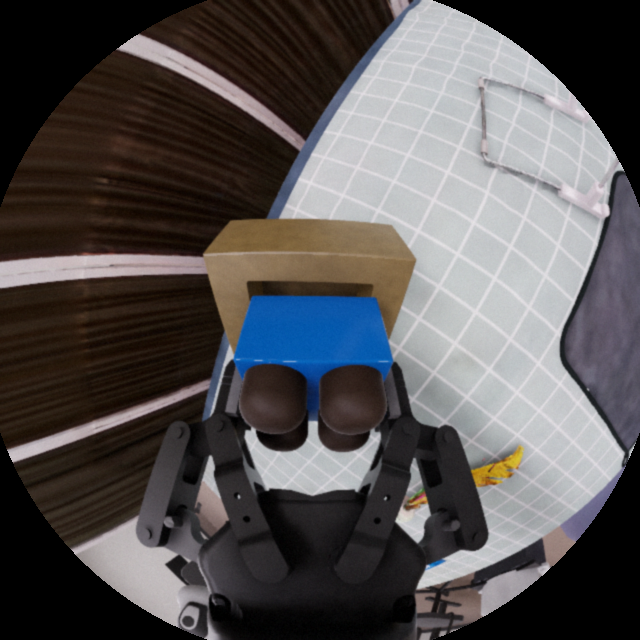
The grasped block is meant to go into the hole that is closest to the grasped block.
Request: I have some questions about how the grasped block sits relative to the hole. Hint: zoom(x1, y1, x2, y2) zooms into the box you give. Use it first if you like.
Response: zoom(230, 220, 500, 490)
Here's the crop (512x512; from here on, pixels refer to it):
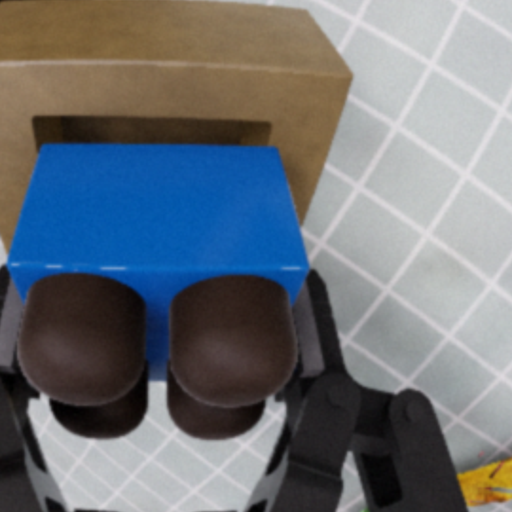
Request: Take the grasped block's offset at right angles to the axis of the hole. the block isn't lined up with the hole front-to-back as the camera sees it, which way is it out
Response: back, away from the camera
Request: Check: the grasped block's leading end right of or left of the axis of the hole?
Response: Right
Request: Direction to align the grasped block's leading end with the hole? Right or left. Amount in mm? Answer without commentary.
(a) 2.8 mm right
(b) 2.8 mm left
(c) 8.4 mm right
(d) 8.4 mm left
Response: b
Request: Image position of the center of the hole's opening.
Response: [149, 203]
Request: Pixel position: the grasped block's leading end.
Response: [158, 224]
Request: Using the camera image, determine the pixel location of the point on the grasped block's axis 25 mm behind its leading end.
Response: [158, 295]
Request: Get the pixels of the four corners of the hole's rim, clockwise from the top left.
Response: [30, 115], [273, 121], [237, 266], [60, 263]
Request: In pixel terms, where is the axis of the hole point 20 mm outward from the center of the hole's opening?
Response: [148, 256]
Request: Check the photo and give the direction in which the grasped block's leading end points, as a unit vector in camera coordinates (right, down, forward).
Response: [-0.01, -0.70, 0.71]
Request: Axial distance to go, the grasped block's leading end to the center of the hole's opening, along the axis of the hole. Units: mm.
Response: 4.5 mm
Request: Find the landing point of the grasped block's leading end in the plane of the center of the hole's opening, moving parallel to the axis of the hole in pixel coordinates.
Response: [159, 213]
